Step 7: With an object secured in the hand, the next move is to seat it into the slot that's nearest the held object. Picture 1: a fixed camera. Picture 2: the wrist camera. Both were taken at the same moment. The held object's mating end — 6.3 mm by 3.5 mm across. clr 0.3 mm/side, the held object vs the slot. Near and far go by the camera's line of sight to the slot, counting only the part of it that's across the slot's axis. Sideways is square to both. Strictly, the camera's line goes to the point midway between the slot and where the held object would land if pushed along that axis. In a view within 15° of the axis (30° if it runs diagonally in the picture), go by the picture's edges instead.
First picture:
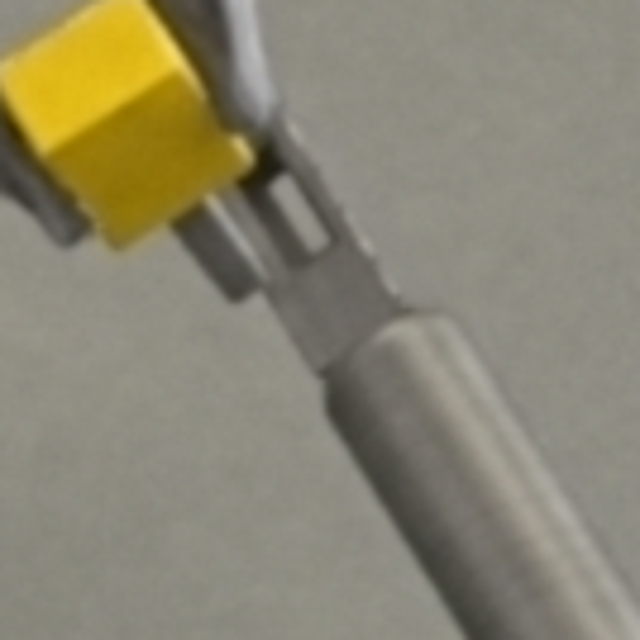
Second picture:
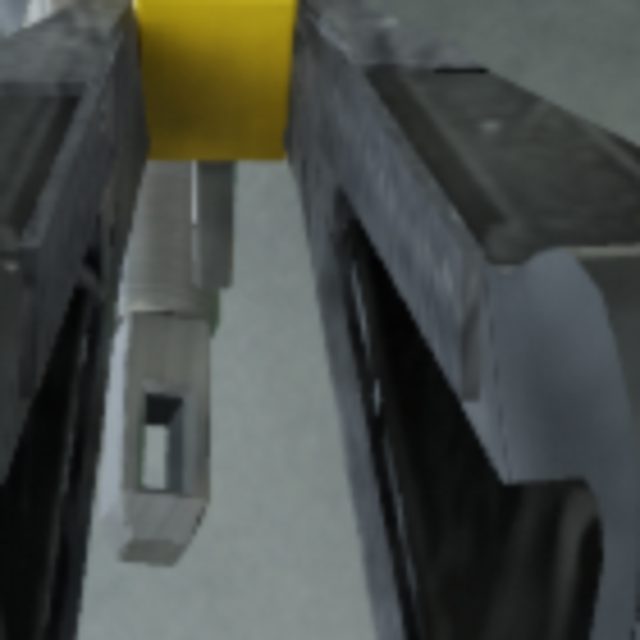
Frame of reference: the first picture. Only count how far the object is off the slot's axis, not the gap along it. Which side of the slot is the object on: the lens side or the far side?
the lens side
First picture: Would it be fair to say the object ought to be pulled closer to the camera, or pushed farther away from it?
pushed
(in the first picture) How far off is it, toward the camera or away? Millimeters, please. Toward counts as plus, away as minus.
+7 mm
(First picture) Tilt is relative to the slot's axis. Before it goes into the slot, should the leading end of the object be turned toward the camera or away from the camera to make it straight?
toward
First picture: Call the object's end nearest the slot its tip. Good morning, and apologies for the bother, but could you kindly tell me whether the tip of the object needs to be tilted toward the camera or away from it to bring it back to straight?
Toward
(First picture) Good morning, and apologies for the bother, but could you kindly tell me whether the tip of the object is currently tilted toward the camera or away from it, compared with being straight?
Away
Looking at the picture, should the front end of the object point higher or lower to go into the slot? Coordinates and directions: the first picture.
higher
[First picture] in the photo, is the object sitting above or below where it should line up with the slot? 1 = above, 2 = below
2
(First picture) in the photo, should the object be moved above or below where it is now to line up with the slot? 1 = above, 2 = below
1
